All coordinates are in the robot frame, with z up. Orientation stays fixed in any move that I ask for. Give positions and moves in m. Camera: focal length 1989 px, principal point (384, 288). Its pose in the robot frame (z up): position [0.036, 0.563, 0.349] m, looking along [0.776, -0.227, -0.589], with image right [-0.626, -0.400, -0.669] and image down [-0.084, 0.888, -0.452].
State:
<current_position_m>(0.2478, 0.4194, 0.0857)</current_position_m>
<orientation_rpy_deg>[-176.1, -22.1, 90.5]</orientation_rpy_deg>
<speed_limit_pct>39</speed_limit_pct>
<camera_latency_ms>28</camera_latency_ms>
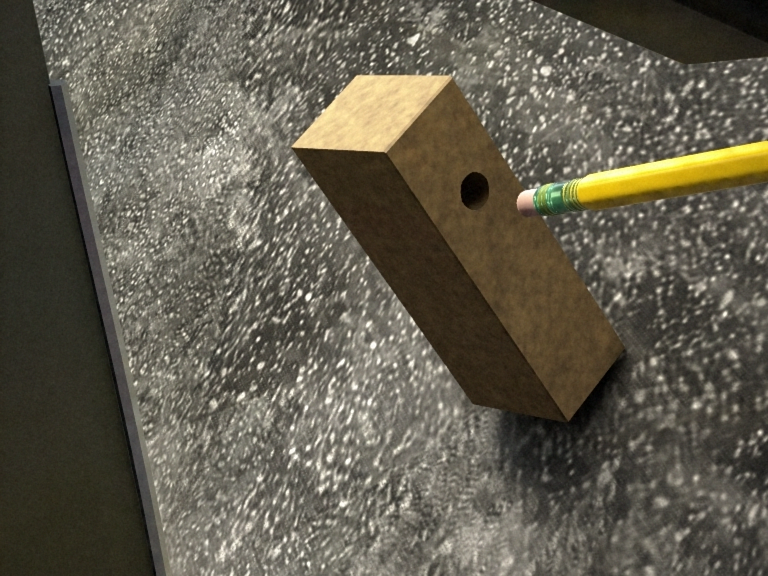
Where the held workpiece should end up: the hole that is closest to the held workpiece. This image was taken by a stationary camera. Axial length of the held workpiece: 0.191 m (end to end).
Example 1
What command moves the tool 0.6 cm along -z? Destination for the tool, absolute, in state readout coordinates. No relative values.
(0.2478, 0.4194, 0.0797)
